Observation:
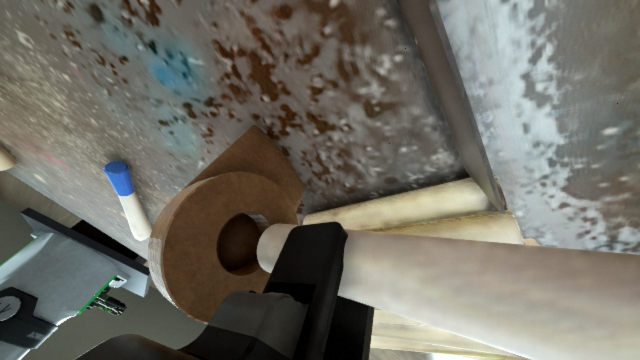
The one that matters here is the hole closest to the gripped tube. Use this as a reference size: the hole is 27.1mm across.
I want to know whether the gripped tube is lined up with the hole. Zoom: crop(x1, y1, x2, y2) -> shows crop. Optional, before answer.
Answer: crop(140, 0, 500, 360)
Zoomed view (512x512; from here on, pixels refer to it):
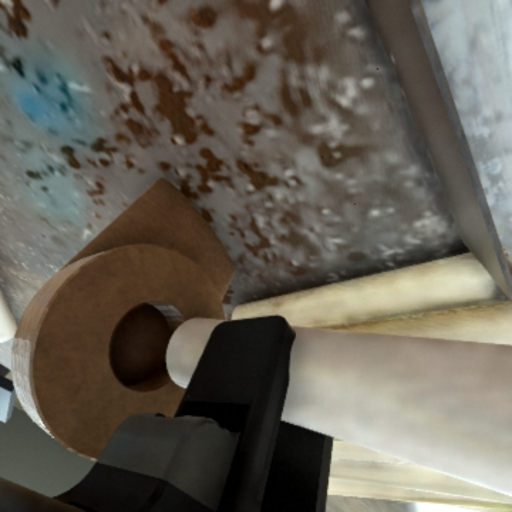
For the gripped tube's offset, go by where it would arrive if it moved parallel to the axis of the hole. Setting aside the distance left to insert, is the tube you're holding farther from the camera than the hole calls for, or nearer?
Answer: Farther
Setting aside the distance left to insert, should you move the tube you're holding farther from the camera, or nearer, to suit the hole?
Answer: Nearer
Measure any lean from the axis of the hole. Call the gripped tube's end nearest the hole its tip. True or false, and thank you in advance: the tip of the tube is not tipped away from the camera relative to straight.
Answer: True
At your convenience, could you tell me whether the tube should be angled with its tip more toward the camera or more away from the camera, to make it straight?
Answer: Away
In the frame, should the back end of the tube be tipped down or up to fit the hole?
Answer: up
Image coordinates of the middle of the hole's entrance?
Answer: (153, 344)
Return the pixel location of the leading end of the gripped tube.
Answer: (194, 351)
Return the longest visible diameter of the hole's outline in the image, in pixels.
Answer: 94
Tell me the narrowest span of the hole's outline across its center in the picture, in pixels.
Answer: 77
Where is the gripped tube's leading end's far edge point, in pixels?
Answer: (218, 354)
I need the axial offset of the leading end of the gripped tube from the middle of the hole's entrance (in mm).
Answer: 4.1
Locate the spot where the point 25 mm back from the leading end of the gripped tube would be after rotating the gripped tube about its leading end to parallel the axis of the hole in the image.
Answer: (249, 359)
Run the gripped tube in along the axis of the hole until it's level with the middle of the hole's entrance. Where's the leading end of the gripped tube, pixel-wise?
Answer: (186, 350)
